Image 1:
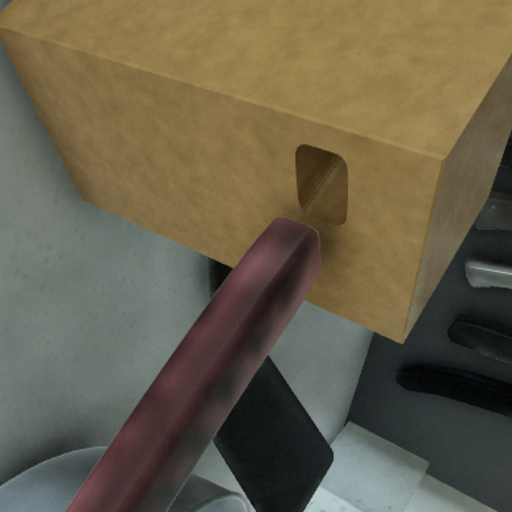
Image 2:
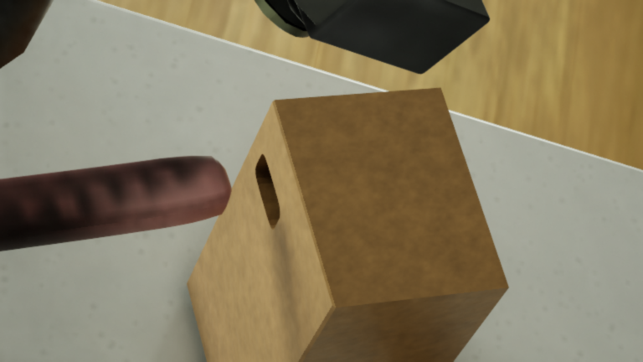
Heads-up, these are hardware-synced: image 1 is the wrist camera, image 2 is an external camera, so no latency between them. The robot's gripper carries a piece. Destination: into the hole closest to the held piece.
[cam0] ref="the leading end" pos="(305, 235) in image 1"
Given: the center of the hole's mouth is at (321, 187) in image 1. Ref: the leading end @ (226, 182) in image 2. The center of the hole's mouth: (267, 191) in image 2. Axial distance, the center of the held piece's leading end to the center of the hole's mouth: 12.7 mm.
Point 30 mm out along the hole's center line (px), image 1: (239, 304)
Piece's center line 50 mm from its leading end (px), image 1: (146, 464)
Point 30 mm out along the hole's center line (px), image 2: (165, 201)
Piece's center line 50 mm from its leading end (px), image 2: (52, 212)
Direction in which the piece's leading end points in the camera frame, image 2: [0.91, -0.16, 0.38]
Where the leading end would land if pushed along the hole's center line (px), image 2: (269, 178)
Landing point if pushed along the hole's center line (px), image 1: (339, 186)
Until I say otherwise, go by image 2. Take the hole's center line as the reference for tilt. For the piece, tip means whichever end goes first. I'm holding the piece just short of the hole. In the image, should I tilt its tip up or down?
Down
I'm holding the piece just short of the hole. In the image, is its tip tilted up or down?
Up
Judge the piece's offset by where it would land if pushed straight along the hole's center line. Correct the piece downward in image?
Yes
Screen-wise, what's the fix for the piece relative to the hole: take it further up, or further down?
Take it further down on the screen.
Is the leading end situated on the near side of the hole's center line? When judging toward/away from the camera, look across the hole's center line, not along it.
Yes
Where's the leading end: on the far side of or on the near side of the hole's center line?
Near side
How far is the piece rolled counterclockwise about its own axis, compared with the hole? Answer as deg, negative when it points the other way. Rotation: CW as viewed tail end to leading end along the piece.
0
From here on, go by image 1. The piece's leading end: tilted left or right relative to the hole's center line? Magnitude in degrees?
0 deg
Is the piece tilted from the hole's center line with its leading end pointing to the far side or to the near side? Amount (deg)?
Near side, 4 deg
